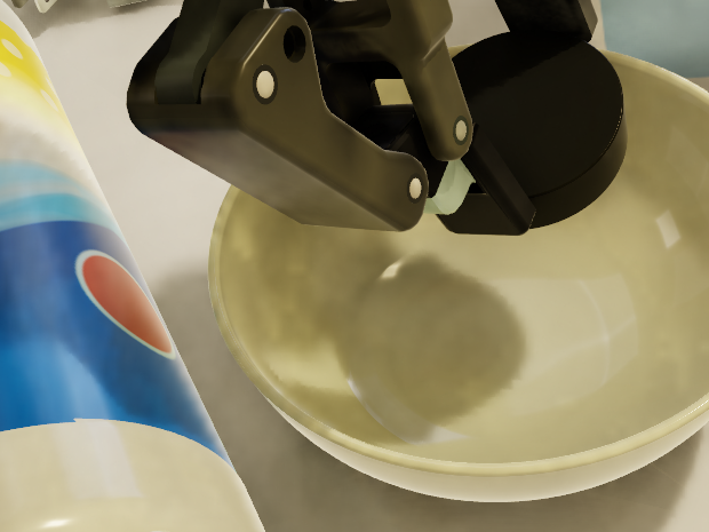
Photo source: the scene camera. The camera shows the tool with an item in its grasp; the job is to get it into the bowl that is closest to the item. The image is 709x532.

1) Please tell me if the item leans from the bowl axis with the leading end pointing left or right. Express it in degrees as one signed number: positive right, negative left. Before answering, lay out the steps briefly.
Leading end at (524, 144)
10 mm back along its center line: (518, 121)
If it were straight, that would be at (523, 114)
The difference has a component of 5.2 px left
At about 4.26 px/mm, that's 5.2 / 4.26 = 1.2 mm
Its back end leans asin(1.2 / 10) = 7° that way, so its leading end points right
Answer: 7

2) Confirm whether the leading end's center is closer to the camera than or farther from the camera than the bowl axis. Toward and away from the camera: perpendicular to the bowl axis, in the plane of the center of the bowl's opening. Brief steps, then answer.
Leading end at (524, 144), bowl at (488, 226)
Gap along the axis ≈ 8.8 mm
Pushed straight in, it lands at (525, 170)
Its miss has a component of 53.1 px farther from the camera
Scale that way ≈ 2.88 px/mm
Offset = 53.1 / 2.88 = 18.4 mm
Answer: Farther

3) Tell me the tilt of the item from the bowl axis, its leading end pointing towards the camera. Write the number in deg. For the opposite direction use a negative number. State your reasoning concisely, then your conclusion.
Leading end at (524, 144)
10 mm back along its center line: (518, 121)
If it were straight, that would be at (523, 114)
The difference has a component of 5.9 px closer to the camera
At about 2.81 px/mm, that's 5.9 / 2.81 = 2.1 mm
Its back end leans asin(2.1 / 10) = 12° that way, so its leading end points farther from the camera
Answer: -12
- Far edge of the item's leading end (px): (517, 66)
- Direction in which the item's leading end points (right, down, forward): [0.32, 0.43, 0.84]
